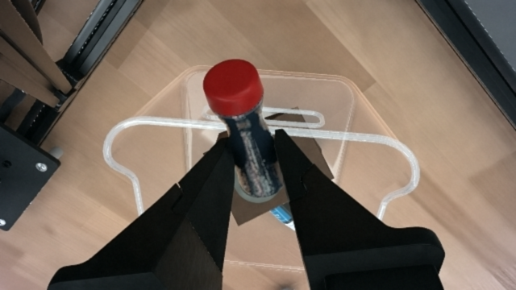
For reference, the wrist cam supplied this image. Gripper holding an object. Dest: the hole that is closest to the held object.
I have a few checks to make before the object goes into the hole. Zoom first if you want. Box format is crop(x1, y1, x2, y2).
crop(110, 0, 400, 290)
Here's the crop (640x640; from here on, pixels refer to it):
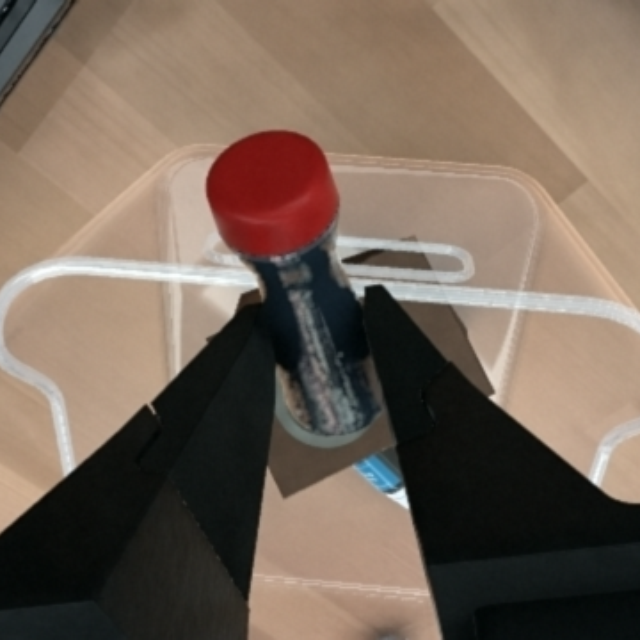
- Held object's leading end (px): (339, 387)
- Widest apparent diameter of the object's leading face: 108 px
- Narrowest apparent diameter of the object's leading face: 93 px
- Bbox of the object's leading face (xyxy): [286, 342, 392, 436]
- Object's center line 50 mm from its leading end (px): (284, 230)
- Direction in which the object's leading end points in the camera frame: [0.18, 0.56, 0.81]
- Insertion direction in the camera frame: [0.03, 0.07, 1.00]
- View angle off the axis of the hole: 2°
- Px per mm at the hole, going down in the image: 3.3
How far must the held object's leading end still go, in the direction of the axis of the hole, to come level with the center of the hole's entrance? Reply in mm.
Unclear from nearly end-on: about 71 to 95 mm. A look from the side would settle it.
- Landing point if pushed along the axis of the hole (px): (341, 383)
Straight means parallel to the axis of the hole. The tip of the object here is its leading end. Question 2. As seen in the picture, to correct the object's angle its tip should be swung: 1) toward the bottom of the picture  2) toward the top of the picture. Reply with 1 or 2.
2
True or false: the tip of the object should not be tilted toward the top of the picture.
False
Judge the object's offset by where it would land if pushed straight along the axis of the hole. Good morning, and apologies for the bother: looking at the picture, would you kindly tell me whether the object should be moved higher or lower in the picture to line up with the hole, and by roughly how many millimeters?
Lower, by 2.4 mm
